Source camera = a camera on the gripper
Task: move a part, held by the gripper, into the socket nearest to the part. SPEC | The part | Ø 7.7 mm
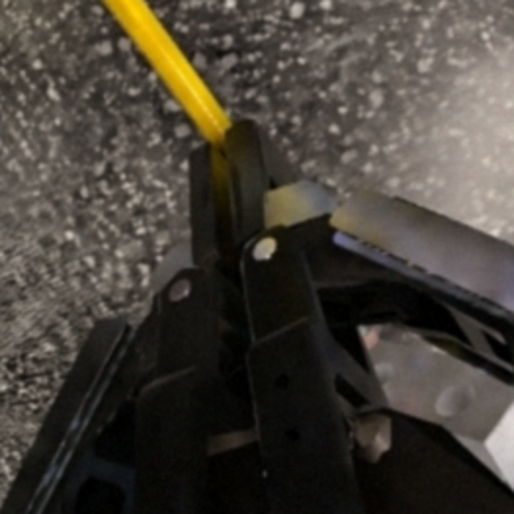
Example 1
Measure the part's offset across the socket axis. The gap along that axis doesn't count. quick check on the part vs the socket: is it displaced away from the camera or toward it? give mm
toward the camera, 3.0 mm
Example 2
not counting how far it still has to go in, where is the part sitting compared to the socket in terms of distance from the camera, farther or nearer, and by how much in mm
nearer, 3.0 mm
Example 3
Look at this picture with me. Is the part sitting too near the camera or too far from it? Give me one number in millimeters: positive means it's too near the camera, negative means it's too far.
+3.0 mm
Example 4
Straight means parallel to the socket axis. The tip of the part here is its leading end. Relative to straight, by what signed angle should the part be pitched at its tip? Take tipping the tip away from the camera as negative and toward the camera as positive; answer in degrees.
+9.1°
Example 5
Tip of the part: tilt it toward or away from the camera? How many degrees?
Toward, 9.1°
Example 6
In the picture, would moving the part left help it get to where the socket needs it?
Yes
